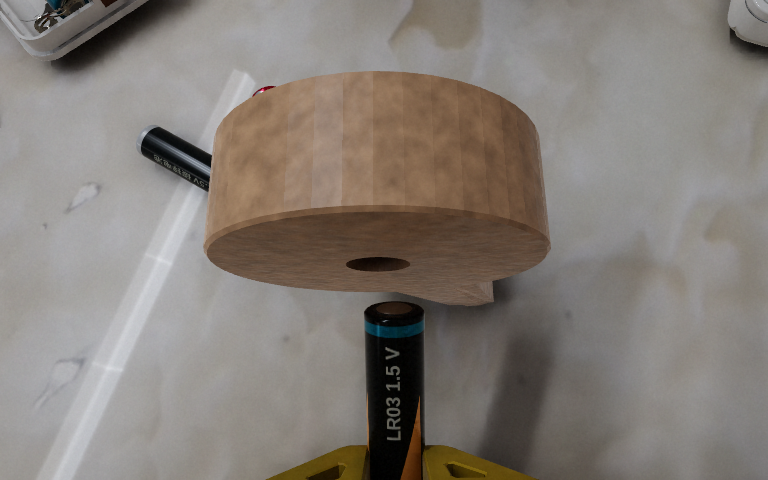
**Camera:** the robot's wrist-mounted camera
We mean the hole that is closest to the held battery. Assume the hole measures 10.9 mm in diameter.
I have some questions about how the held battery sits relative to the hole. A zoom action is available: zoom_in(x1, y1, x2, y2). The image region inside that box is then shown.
zoom_in(210, 130, 560, 480)
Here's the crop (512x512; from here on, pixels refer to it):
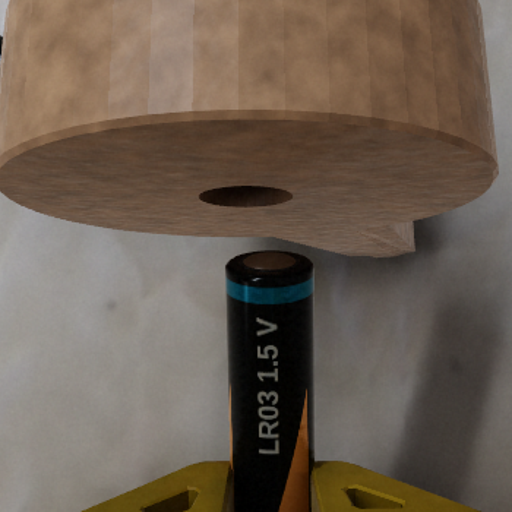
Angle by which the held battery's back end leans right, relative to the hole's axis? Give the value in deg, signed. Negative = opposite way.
0
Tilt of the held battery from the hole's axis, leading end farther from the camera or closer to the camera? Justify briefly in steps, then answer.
If it were straight, the held battery would be seen about 82° from end-on
It's seen about 108° from end-on
Its back end leans 108 - 82 = 26° farther from the camera, so its leading end points closer to the camera
Answer: Closer
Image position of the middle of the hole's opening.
(245, 197)
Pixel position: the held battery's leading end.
(269, 258)
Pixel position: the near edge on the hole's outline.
(244, 185)
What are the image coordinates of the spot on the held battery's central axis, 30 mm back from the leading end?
(273, 497)
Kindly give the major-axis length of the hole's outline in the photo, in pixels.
94 px
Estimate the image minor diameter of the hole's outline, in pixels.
21 px
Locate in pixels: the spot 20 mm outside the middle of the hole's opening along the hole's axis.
(246, 379)
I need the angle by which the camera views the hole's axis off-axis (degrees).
77 degrees
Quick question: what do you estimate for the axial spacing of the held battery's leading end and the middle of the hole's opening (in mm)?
7.0 mm
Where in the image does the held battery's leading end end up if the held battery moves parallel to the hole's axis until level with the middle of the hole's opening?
(268, 198)
